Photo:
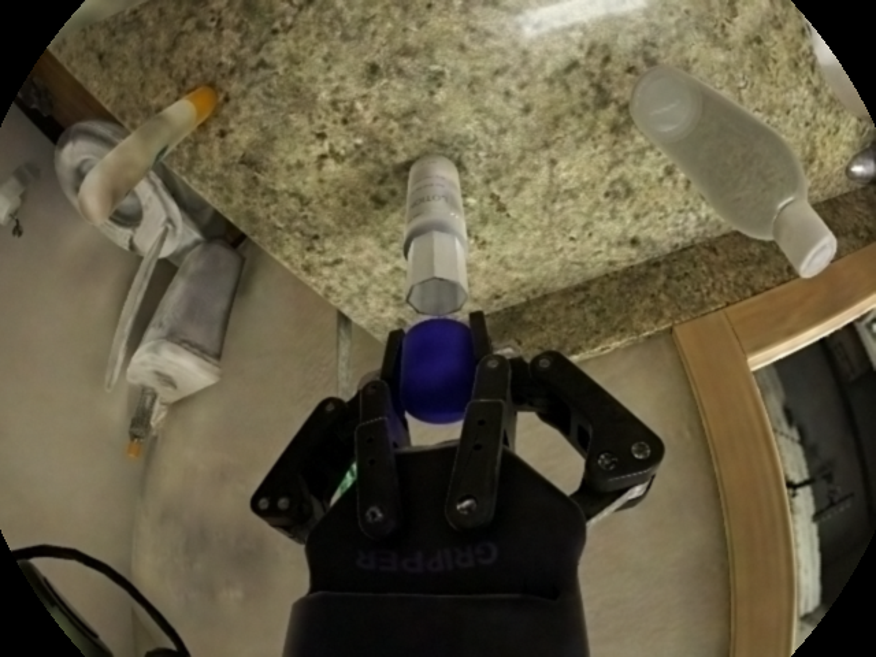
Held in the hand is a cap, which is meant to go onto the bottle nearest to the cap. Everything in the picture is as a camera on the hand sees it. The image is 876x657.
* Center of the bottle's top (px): (436, 298)
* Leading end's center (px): (439, 346)
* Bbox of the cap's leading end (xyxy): [402, 318, 476, 370]
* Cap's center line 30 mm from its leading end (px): (441, 396)
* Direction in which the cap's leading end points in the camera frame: [-0.02, -0.68, 0.73]
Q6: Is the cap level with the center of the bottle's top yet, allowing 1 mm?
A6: No
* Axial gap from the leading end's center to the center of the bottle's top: 17.5 mm
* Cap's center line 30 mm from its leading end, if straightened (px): (442, 404)
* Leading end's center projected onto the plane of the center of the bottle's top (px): (438, 317)
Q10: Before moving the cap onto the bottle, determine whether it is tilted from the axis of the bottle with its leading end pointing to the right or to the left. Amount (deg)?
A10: 0°
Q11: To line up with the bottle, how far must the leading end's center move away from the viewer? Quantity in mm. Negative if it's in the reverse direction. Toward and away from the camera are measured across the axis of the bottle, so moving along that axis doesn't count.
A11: -15.0
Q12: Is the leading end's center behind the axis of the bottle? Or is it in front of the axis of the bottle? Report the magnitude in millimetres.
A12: Behind, 15.0 mm
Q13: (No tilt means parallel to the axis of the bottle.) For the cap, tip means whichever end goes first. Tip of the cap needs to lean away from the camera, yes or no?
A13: No
